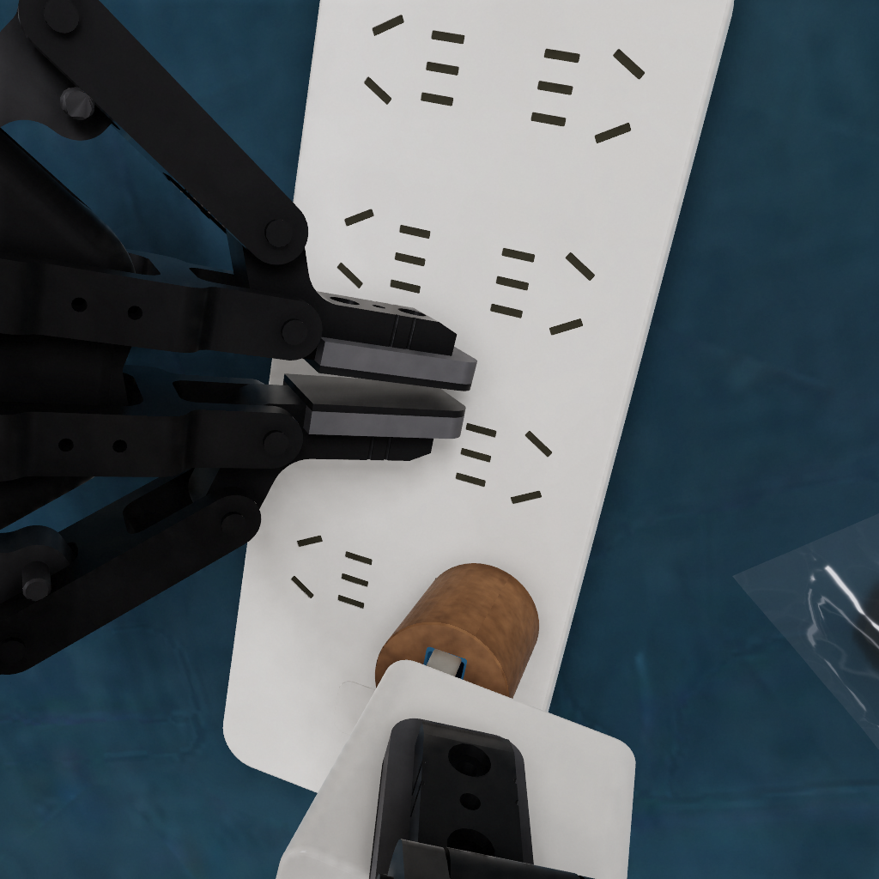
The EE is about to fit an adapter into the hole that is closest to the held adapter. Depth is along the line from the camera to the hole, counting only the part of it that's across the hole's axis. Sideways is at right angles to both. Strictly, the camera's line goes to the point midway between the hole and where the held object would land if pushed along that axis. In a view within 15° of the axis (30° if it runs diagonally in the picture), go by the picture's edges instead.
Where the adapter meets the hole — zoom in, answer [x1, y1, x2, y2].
[350, 560, 550, 760]
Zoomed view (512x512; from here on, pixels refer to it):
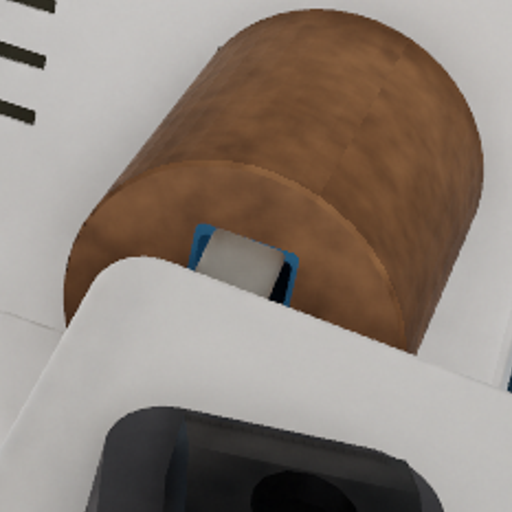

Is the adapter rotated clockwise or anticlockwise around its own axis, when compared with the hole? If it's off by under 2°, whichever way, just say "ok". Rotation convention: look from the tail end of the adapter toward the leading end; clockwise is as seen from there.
clockwise

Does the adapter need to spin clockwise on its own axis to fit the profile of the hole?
no

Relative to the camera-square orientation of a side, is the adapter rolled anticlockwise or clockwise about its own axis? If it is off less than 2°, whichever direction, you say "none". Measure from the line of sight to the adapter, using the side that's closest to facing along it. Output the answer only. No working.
anticlockwise

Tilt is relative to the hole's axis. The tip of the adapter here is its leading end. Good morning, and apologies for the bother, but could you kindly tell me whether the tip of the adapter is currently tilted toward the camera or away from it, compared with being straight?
Toward

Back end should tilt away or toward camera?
toward

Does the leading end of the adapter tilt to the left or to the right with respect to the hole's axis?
left

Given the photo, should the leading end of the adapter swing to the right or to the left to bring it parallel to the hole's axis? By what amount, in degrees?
right, 4°

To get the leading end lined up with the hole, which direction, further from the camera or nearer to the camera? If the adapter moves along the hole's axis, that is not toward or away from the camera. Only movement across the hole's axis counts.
further

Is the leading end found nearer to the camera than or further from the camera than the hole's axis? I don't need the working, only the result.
nearer

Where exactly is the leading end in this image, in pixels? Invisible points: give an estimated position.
(231, 304)

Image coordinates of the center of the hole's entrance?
(228, 329)

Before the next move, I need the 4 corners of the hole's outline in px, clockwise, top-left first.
(200, 232), (293, 263), (256, 425), (166, 392)

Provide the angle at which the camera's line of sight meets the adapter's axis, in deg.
37°

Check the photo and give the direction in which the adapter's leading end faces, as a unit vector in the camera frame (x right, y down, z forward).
[0.26, -0.31, 0.91]

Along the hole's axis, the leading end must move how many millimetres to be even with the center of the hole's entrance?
3.2 mm

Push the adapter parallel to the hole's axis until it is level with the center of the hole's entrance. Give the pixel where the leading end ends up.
(242, 286)

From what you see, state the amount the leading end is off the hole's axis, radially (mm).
4.4 mm
